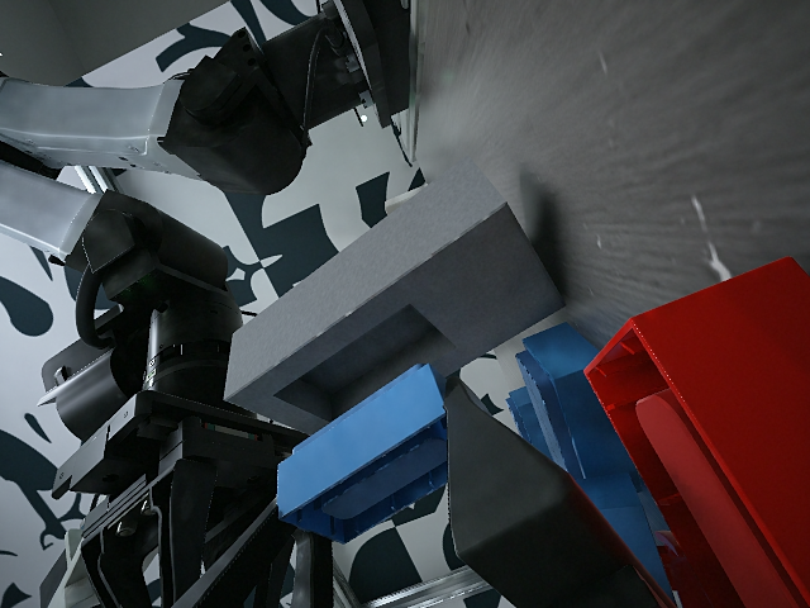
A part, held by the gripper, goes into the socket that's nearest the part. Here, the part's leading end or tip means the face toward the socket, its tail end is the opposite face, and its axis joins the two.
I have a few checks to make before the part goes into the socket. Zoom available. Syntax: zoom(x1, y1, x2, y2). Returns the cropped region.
zoom(180, 270, 480, 570)
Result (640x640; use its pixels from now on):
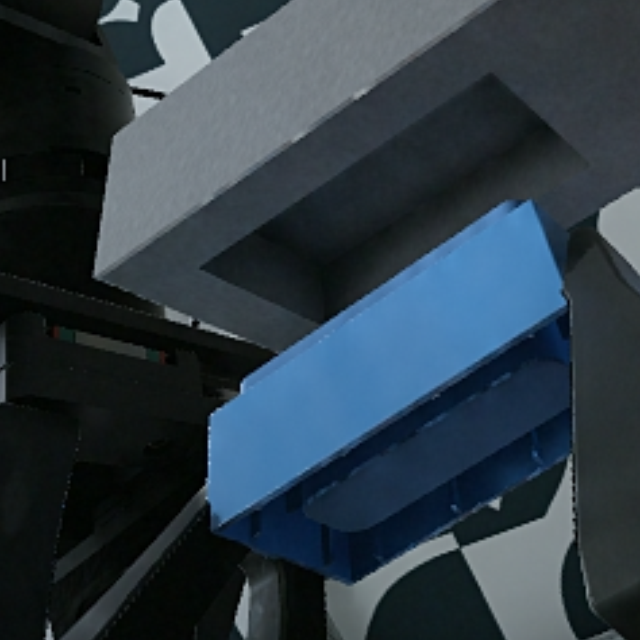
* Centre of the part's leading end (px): (419, 325)
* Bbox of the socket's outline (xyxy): [197, 71, 592, 327]
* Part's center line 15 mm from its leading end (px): (435, 404)
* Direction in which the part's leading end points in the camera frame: [-0.22, -0.57, 0.79]
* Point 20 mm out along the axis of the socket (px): (414, 311)
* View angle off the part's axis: 52.9°
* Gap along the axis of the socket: 20.3 mm
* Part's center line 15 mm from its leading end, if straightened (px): (434, 410)
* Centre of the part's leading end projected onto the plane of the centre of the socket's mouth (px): (402, 228)
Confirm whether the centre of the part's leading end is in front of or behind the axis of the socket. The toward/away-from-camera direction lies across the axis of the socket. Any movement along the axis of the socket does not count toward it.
Behind
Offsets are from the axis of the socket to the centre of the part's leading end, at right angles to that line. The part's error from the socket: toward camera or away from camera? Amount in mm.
Away from camera, 4.0 mm.
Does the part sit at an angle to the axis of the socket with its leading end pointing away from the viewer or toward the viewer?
Away
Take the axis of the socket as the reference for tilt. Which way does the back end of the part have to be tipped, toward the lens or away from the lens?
Away from the lens
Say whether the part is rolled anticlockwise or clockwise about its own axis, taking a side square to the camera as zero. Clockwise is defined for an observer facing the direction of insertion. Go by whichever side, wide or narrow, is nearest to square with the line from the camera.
Anticlockwise
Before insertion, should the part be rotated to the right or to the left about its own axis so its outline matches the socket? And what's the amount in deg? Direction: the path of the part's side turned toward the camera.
1.5° left
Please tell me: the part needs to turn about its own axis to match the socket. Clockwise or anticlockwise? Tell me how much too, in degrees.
1.5° anticlockwise
